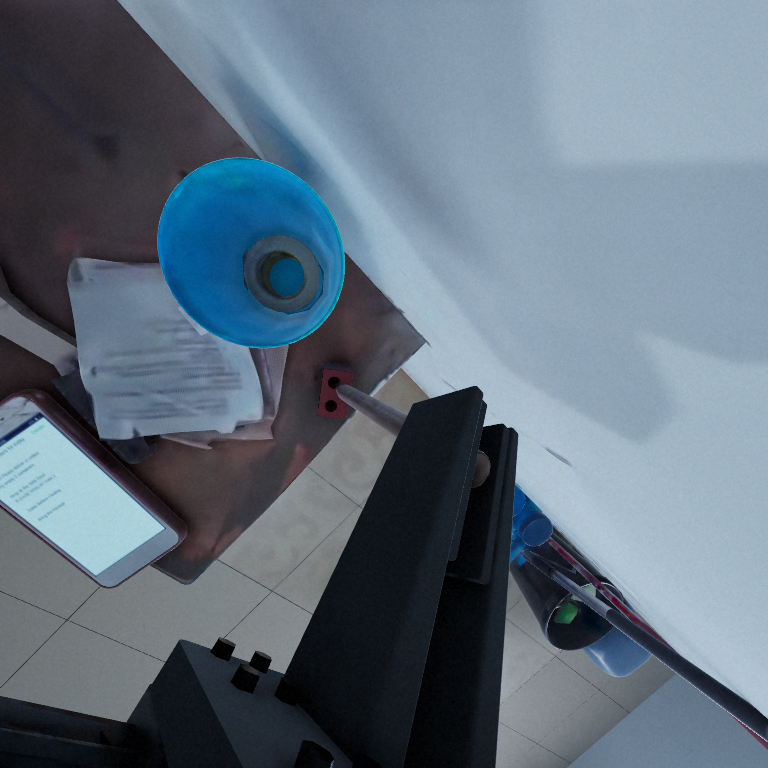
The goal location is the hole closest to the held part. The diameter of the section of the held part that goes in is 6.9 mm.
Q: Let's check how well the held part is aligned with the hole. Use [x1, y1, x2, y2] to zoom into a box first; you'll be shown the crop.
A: [290, 350, 390, 450]
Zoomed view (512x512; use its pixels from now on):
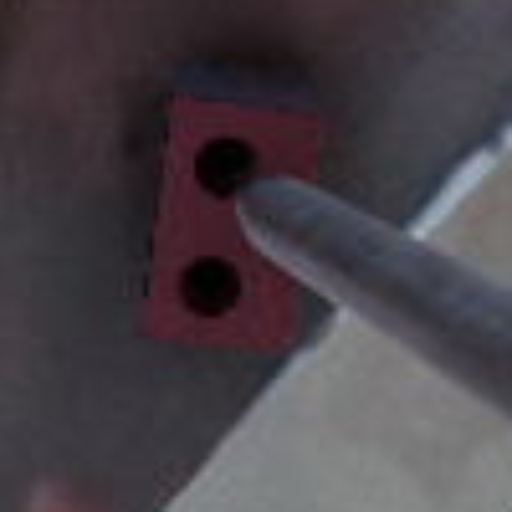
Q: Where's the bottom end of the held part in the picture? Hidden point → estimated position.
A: (239, 191)
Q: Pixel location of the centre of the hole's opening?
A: (226, 167)
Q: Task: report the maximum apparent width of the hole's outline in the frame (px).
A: 65
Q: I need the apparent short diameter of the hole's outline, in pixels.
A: 62
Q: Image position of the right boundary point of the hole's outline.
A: (259, 166)
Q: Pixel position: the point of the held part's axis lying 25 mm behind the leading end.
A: (293, 223)
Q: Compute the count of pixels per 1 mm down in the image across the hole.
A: 7.0
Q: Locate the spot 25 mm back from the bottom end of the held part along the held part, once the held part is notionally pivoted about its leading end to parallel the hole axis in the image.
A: (245, 247)
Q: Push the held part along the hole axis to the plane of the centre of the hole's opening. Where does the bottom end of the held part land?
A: (238, 174)
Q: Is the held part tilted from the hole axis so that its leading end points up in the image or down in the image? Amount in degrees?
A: 6° down
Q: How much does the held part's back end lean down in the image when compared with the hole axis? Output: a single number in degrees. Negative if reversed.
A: -6
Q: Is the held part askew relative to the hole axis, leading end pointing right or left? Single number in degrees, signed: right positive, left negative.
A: -13
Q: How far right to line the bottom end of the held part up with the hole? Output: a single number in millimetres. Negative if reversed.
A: -2
